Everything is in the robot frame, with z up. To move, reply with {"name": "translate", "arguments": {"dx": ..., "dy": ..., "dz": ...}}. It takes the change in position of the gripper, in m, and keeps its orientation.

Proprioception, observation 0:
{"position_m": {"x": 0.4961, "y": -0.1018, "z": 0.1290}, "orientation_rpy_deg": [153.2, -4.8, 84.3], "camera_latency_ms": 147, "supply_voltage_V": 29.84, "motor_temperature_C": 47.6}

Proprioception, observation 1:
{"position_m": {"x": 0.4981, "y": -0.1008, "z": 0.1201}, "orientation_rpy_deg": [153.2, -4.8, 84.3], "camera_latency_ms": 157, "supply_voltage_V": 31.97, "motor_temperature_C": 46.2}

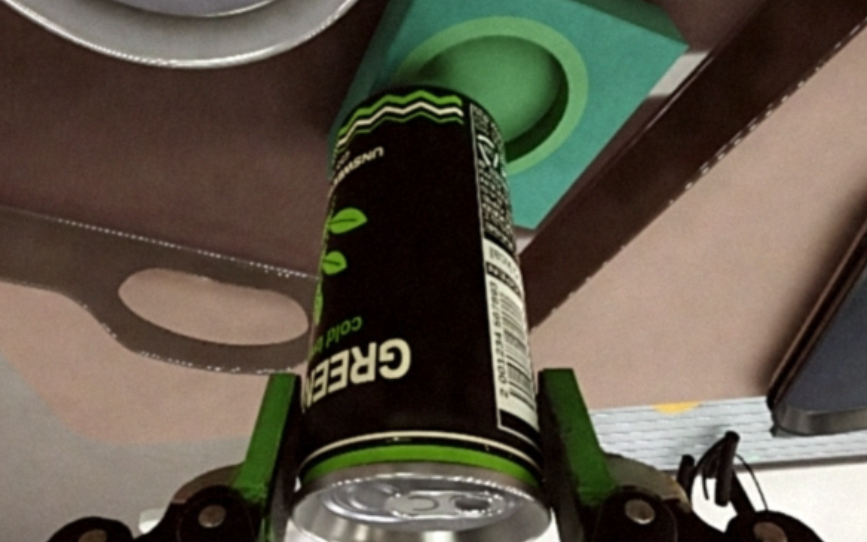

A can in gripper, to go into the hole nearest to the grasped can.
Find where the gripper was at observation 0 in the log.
{"x": 0.4961, "y": -0.1018, "z": 0.1290}
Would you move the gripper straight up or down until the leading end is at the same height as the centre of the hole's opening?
{"name": "translate", "arguments": {"dx": 0.0000, "dy": 0.0000, "dz": -0.0048}}
